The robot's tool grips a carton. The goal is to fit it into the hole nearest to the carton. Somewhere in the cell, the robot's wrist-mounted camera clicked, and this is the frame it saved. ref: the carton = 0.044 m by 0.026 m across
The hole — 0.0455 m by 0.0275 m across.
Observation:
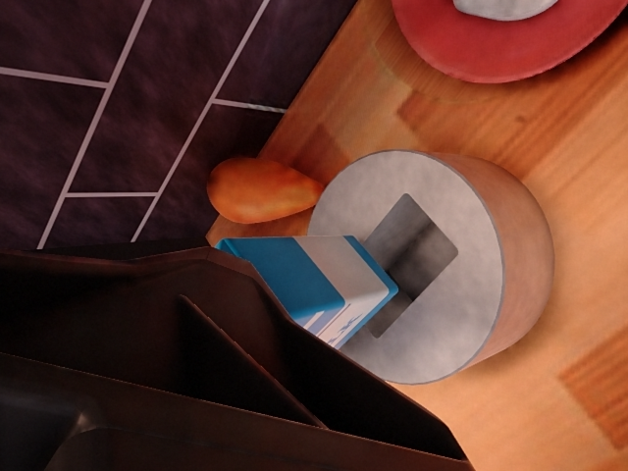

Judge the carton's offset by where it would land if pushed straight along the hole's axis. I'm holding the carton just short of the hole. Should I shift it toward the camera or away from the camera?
I should shift it toward the camera.
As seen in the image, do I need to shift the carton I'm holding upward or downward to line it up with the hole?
upward
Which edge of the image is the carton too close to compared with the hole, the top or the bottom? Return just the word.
bottom
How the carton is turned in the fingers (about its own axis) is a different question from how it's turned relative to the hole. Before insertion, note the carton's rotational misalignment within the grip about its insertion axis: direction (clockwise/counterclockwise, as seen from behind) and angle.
Clockwise, 7°
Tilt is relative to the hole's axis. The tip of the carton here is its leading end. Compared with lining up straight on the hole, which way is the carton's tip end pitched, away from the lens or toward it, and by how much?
Away from the lens, 13°
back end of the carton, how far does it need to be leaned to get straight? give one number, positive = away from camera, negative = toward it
+13°
